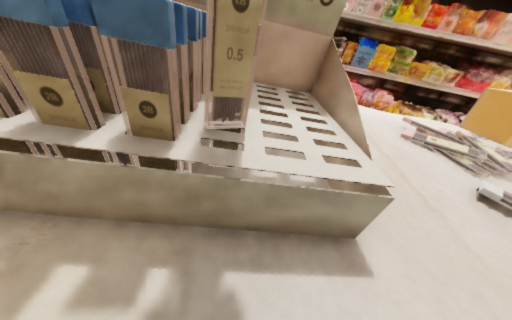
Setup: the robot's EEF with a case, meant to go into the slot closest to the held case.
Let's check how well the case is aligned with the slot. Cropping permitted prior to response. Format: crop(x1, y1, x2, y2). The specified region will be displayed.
crop(130, 0, 320, 190)
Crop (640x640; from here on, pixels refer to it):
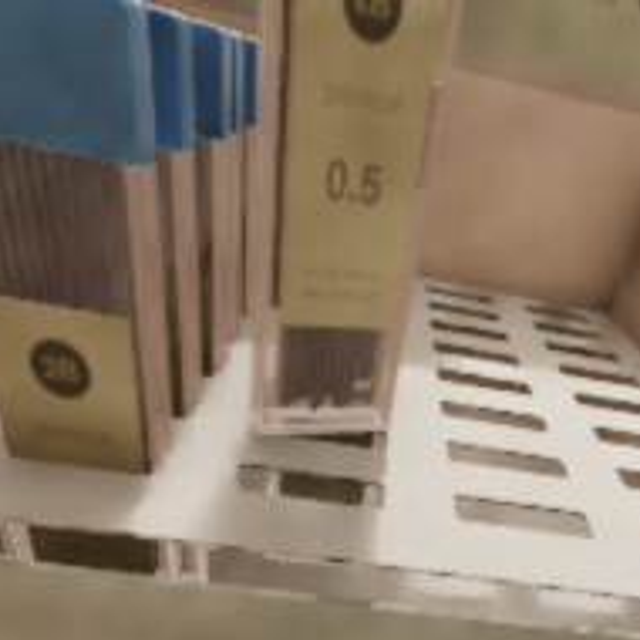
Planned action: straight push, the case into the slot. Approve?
Not yet. Roll the case 21 degrees clockwise, as seen from its top. Then guide it straight in.
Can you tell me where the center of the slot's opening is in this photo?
[323, 431]
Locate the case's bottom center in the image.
[321, 424]
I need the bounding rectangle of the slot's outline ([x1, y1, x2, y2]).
[255, 413, 387, 449]
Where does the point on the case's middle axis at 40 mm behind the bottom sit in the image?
[358, 49]
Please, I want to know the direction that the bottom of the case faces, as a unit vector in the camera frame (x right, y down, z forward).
[-0.20, 0.77, 0.61]
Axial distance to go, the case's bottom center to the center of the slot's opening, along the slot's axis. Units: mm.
1.1 mm
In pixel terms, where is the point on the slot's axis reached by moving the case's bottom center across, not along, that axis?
[324, 423]
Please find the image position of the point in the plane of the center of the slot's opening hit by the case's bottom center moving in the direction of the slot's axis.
[320, 431]
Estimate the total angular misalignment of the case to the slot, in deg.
2 degrees
